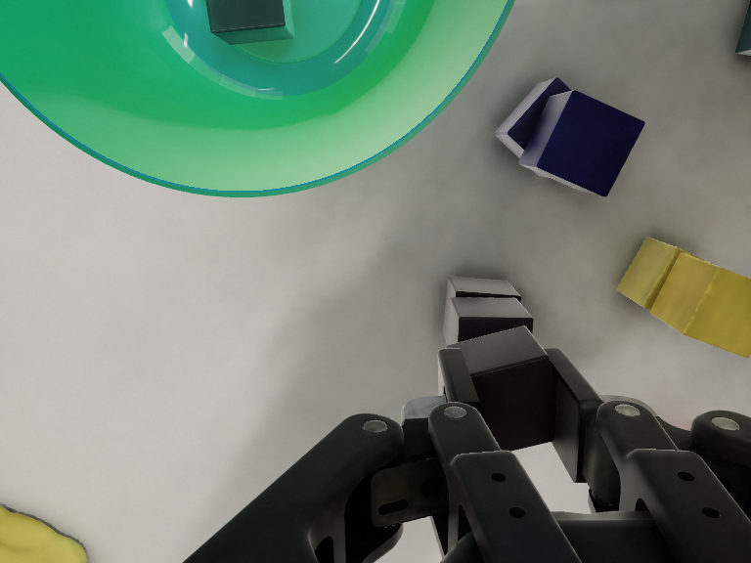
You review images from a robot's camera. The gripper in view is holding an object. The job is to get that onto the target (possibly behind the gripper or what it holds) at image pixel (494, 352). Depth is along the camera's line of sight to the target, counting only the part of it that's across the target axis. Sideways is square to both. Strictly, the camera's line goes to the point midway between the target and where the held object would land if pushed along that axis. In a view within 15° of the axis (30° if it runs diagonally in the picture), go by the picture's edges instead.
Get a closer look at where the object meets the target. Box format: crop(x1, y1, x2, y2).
crop(380, 300, 540, 460)
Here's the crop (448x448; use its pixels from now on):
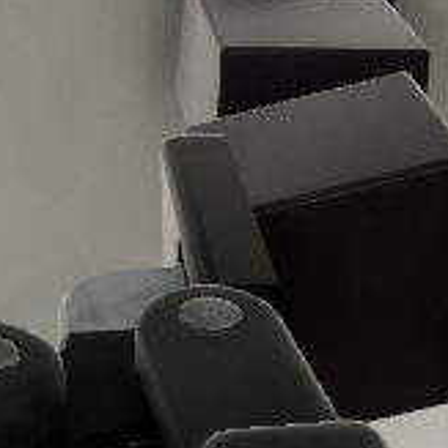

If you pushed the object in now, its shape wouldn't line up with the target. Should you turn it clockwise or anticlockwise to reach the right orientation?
Turn it clockwise.

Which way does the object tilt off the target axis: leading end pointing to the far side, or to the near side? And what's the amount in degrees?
0°

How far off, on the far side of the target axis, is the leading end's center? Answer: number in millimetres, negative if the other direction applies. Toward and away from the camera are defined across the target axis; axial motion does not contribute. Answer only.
-2.1

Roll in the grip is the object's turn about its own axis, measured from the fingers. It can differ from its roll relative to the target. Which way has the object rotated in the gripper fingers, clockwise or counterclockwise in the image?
Counterclockwise

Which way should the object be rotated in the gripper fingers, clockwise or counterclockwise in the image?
Clockwise

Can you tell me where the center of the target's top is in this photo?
(320, 147)

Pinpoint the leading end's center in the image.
(319, 199)

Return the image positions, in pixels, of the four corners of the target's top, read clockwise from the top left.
(220, 47), (434, 50), (417, 244), (211, 242)

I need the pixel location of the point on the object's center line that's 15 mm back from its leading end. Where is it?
(347, 258)

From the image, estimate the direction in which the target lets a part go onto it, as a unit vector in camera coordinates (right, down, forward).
[0.01, -0.25, 0.97]

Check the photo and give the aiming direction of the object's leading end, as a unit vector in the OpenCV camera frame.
[0.01, -0.24, 0.97]

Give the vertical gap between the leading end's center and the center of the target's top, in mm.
16.9

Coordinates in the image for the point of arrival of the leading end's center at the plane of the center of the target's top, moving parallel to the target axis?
(292, 143)

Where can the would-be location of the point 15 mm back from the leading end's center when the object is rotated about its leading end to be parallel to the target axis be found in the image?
(347, 258)

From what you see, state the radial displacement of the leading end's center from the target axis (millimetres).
3.6
